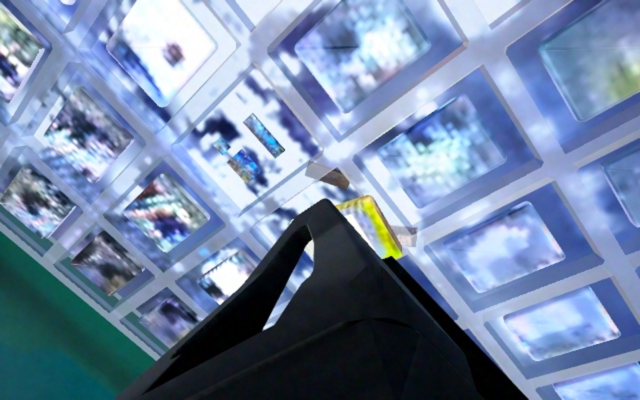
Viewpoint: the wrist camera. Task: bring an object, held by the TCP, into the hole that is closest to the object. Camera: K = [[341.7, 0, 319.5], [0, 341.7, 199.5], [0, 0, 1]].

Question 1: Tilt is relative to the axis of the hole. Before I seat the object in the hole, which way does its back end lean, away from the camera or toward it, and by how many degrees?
Away from the camera, by 11 degrees.
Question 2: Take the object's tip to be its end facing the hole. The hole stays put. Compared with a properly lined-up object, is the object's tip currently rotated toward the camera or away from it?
The tip is rotated 11° toward the camera.
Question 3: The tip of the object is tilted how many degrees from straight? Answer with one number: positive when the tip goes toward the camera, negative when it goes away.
+11°
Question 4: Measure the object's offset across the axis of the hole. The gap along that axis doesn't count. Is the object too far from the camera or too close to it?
Too close to the camera, by 8.3 mm.
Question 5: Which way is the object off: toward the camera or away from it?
Toward the camera, 8.3 mm.
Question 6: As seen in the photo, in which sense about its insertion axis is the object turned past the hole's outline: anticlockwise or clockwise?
clockwise
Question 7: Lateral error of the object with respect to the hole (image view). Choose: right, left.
Right
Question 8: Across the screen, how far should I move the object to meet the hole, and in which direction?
8.9 mm to the left
